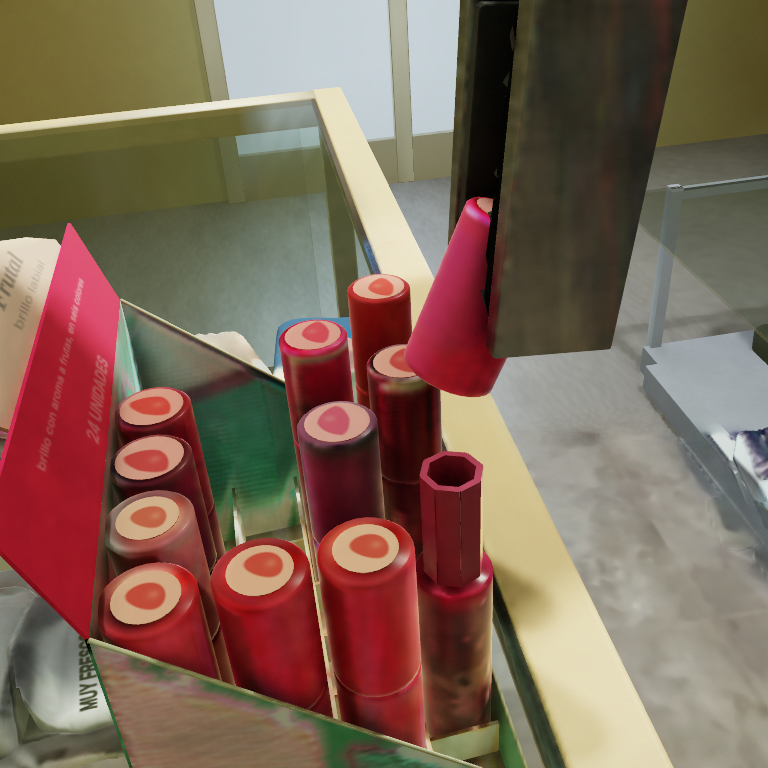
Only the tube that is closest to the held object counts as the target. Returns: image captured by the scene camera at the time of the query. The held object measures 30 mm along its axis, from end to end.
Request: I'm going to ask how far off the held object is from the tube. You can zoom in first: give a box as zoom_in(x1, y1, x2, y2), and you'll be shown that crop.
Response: zoom_in(220, 280, 600, 660)
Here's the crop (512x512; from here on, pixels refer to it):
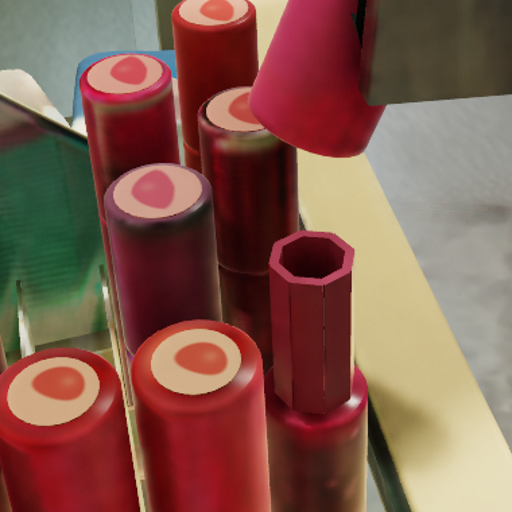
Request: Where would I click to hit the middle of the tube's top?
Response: (311, 256)
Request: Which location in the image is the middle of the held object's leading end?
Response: (306, 123)
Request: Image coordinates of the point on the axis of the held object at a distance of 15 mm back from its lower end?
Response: (350, 24)
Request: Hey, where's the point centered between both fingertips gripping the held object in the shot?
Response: (408, 36)
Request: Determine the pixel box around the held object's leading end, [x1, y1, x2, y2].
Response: [246, 89, 365, 160]
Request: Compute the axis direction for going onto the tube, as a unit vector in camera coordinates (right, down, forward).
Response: [0.06, 0.83, 0.56]
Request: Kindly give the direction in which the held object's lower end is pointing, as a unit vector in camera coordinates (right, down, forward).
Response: [-0.34, 0.83, 0.45]
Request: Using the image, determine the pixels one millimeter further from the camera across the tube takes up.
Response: 4.4
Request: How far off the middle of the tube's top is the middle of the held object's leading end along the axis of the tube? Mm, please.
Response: 25.0 mm
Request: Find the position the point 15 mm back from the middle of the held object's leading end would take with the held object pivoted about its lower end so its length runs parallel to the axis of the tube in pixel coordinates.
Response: (304, 23)
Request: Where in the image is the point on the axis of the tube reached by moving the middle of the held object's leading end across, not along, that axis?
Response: (308, 112)
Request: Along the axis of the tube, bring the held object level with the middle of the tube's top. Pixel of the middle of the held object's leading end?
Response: (309, 268)
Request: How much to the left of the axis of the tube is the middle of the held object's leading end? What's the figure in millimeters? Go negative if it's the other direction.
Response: 0.3
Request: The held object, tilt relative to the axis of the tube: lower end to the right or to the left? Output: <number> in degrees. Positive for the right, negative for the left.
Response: -23.0
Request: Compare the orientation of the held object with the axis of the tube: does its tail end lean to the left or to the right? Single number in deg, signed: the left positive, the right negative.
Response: -23.0
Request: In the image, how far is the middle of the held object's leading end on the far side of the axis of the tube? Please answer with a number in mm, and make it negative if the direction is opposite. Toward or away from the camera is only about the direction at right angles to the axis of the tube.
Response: -2.6
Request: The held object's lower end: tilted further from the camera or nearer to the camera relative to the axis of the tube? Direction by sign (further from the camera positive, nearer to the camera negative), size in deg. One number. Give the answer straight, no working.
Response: -7.1
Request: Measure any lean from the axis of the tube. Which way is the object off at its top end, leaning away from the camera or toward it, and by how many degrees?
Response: Away from the camera, 7.1°
